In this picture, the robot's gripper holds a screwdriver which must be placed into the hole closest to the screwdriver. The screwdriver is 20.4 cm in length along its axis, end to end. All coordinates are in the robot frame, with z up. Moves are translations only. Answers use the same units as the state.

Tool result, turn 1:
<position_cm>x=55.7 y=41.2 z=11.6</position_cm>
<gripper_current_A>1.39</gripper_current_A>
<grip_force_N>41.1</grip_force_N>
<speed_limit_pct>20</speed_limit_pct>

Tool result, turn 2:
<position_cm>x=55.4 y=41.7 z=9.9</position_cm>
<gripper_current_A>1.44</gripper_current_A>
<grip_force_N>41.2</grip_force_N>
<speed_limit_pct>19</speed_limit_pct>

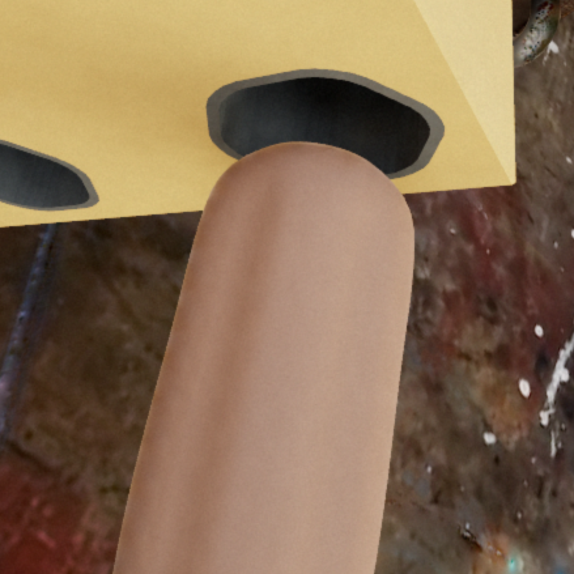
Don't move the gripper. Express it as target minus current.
x=0.0 y=0.0 z=0.0
